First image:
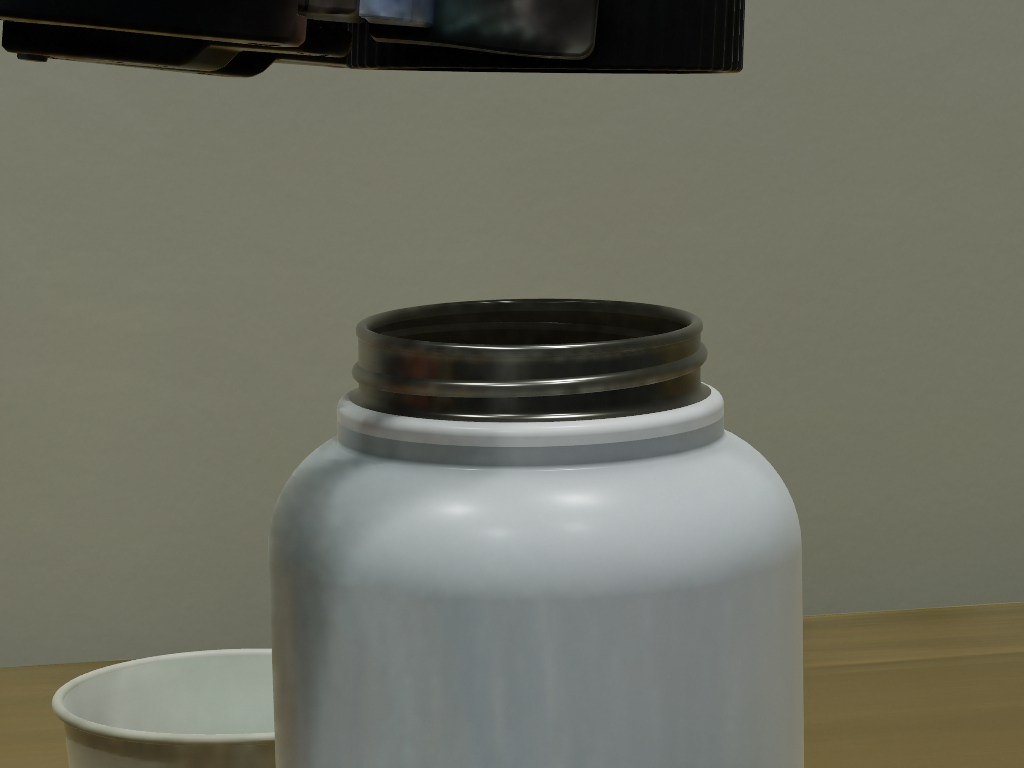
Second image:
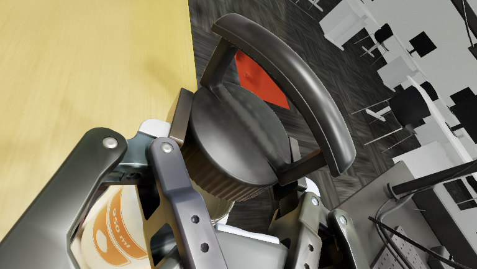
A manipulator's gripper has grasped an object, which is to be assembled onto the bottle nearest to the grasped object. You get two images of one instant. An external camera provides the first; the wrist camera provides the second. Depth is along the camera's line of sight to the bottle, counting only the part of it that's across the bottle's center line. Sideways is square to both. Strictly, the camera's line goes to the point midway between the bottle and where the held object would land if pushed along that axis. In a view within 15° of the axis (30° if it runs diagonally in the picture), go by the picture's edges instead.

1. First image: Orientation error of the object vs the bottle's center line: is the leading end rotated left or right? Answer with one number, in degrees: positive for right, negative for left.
-1
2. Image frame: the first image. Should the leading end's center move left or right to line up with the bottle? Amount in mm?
Left, 3 mm
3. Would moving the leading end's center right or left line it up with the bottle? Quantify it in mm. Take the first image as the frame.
Left, 3 mm
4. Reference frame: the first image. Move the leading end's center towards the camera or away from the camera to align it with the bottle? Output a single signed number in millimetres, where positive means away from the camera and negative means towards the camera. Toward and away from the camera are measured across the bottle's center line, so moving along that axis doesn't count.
-12
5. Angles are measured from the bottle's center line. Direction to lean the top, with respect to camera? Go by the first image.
Toward the camera.
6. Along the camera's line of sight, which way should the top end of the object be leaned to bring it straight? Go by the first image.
Toward the camera
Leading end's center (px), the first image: (544, 71)
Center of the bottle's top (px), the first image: (529, 320)
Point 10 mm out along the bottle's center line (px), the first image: (528, 262)
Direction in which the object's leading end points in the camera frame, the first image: [-0.01, 1.00, 0.07]
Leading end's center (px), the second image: (225, 147)
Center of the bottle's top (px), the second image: (206, 180)
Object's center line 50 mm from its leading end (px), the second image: (278, 98)
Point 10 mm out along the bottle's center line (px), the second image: (213, 176)
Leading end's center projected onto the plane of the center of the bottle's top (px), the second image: (193, 172)
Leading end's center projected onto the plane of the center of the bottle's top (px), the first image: (547, 311)
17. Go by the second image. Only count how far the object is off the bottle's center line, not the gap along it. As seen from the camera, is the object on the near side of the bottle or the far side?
near
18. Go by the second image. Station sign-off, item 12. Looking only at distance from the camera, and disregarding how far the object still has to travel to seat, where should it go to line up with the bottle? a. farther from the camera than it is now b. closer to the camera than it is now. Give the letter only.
a
